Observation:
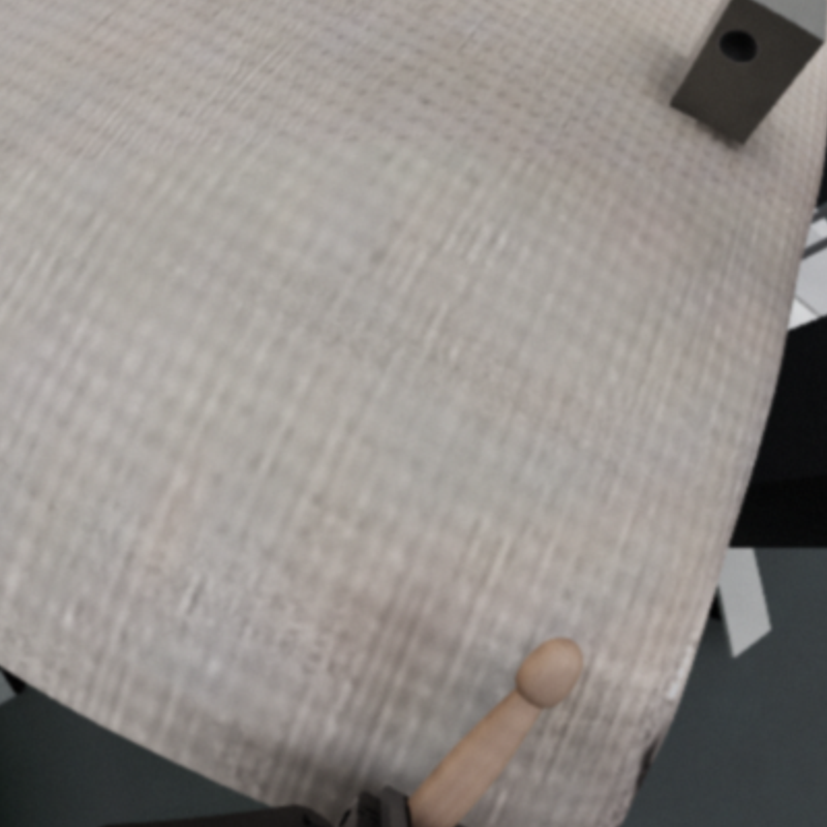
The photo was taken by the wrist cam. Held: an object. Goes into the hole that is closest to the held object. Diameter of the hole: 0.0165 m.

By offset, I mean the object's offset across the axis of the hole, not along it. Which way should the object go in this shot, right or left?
It should go left.
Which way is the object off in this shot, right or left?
It's off to the right.
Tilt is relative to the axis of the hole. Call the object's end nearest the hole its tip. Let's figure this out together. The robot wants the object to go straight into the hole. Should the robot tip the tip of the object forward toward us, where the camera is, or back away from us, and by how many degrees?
Back away from us, 11 degrees.
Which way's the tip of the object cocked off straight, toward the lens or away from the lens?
Toward
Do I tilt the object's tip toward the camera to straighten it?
No.
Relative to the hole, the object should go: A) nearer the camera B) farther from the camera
A
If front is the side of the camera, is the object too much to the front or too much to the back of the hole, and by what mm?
Too much to the back, 6.7 mm.
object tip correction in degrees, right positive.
-17
